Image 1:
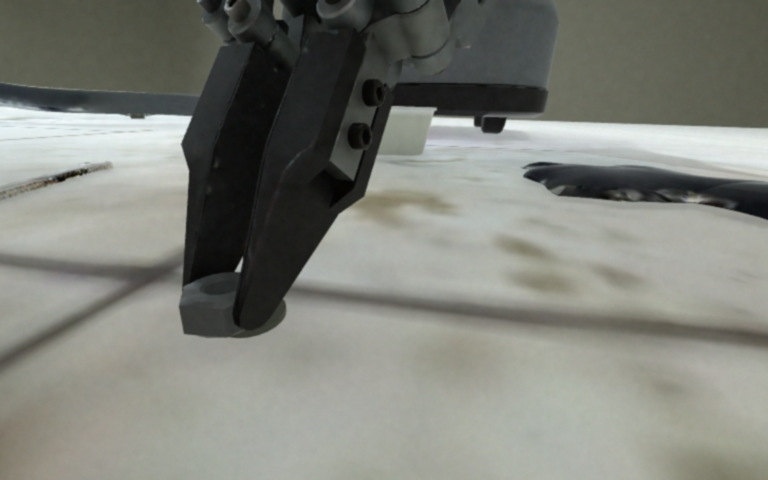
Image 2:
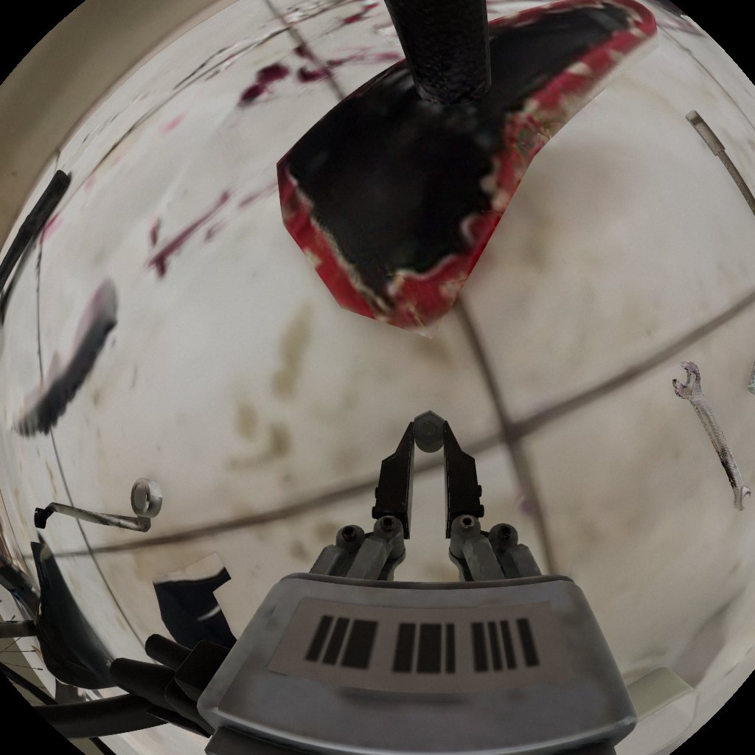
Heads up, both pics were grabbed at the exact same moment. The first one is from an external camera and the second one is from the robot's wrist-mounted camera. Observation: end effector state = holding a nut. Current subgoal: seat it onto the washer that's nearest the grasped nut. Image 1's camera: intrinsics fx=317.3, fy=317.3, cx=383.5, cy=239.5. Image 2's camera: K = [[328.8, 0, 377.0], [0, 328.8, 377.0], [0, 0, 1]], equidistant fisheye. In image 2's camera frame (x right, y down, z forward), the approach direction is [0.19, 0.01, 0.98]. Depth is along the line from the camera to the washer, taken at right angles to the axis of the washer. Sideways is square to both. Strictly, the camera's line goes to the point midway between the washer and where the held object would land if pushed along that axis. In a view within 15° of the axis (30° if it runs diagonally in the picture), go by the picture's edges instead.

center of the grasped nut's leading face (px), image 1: (227, 318)
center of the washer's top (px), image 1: (250, 308)
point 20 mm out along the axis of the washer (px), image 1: (238, 229)
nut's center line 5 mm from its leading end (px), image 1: (224, 298)
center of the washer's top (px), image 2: (429, 438)
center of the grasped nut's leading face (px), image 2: (428, 426)
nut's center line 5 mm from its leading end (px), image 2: (428, 428)
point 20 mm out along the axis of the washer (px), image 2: (428, 445)
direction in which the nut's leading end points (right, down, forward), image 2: [0.16, -0.06, 0.99]
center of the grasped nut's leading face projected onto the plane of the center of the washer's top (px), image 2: (428, 425)
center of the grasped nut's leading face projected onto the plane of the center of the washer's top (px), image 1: (227, 323)
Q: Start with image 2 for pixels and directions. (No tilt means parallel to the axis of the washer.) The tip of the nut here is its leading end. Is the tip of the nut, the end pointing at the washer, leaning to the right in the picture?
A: No
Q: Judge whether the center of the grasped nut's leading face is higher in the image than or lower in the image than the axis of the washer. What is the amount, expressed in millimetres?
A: higher, 6.3 mm
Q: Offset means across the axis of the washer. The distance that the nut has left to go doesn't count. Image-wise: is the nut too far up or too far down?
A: Too far up
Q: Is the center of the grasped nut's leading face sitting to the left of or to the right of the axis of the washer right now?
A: left
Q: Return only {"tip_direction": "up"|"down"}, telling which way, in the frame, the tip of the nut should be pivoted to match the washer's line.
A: {"tip_direction": "down"}
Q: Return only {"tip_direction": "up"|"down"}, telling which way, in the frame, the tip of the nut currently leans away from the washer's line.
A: {"tip_direction": "up"}
